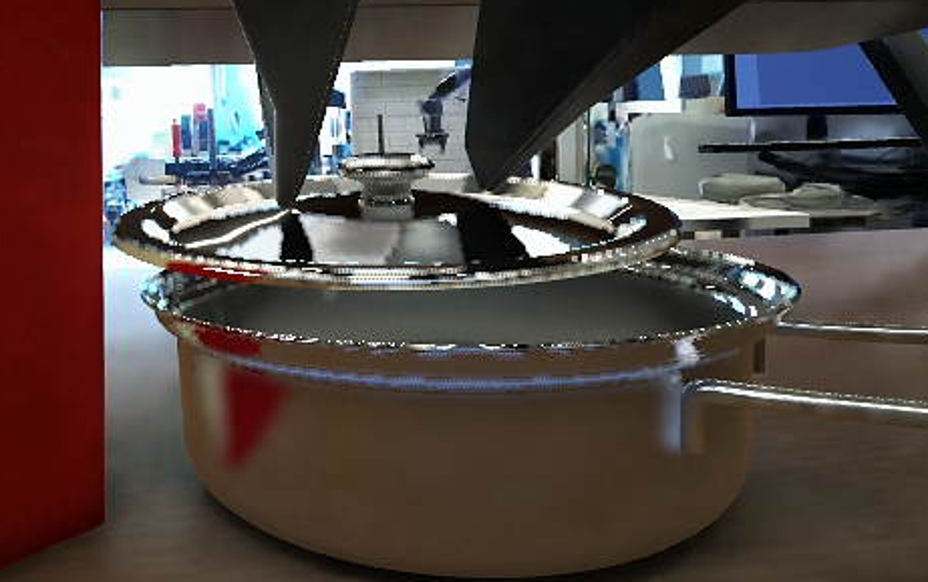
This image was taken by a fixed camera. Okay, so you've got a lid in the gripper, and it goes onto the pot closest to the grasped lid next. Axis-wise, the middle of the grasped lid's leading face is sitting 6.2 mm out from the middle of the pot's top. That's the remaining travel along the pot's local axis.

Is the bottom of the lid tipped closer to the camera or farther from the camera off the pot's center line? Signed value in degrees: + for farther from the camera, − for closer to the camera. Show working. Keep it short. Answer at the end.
If it were straight, the lid would be seen about 84° from end-on
It's seen about 79° from end-on
Its back end leans 84 - 79 = 5° closer to the camera, so its bottom points farther from the camera
Final answer: 5
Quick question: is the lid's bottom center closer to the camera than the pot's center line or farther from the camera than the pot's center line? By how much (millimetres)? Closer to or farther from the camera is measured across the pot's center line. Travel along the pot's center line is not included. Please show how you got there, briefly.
Bottom at [386, 224], pot at [444, 266]
Gap along the axis ≈ 6.2 mm
Pushed straight on, it lands at [387, 257]
Its miss has a component of 9.8 px farther from the camera
Scale that way ≈ 0.85 px/mm
Offset = 9.8 / 0.85 = 11.5 mm
Final answer: Farther, 11.5 mm
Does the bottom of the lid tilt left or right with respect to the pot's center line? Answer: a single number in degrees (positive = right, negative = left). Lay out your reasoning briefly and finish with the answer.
Bottom at [386, 224]
10 mm back along its center line: [385, 171]
If it were straight, that would be at [385, 171]
The difference has a component of 1.1 px right
At about 5.41 px/mm, that's 1.1 / 5.41 = 0.2 mm
Its back end leans asin(0.2 / 10) = 1° that way, so its bottom points left
Final answer: -1
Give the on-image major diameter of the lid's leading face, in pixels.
476 px
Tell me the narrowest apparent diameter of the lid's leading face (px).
98 px
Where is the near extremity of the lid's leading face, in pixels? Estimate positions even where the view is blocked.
[374, 288]
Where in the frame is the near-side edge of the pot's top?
[467, 348]
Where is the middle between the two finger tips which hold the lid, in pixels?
[383, 172]
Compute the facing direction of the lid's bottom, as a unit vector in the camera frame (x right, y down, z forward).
[0.02, 0.98, 0.18]
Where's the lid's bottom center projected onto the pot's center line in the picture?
[443, 230]
